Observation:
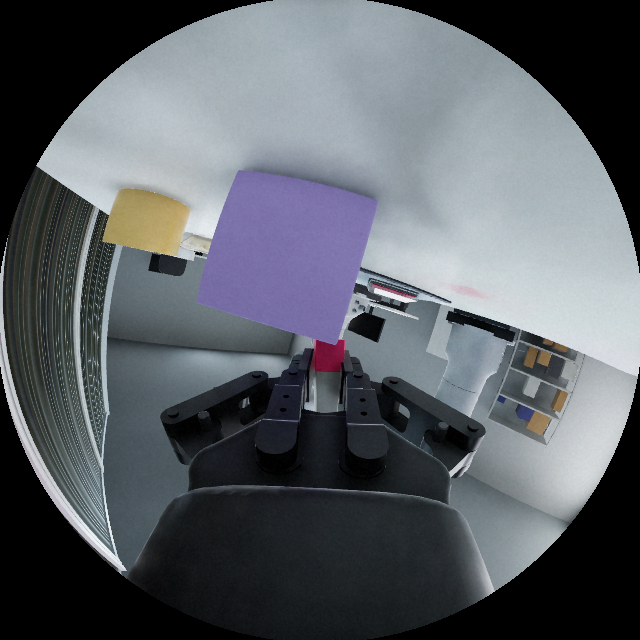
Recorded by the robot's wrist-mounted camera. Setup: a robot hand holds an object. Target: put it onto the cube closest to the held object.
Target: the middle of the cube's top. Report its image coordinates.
(276, 314)
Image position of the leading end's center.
(327, 338)
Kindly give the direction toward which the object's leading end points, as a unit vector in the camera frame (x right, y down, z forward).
[0.04, -1.00, 0.07]
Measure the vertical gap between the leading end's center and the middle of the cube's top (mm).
9.3 mm
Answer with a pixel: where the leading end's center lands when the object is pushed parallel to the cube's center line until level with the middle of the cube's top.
(331, 325)
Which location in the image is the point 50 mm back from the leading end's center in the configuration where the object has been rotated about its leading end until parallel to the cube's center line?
(307, 401)
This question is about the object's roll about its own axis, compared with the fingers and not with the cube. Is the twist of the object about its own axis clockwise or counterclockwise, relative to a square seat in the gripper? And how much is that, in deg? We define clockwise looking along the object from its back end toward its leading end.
Clockwise, 6°
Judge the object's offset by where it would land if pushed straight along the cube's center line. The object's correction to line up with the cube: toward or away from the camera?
Toward
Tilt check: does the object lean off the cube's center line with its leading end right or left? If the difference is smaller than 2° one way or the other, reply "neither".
Left
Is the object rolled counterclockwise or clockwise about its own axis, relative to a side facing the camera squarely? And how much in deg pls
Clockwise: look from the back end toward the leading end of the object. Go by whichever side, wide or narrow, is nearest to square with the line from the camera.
Clockwise, 6°
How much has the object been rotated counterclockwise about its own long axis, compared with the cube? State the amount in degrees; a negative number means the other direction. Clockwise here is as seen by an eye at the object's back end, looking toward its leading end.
-3
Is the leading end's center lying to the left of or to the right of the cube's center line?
Right
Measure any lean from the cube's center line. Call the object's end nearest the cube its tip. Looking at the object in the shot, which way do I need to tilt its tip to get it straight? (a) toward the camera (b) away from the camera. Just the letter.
a
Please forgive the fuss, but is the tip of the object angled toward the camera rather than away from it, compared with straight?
No
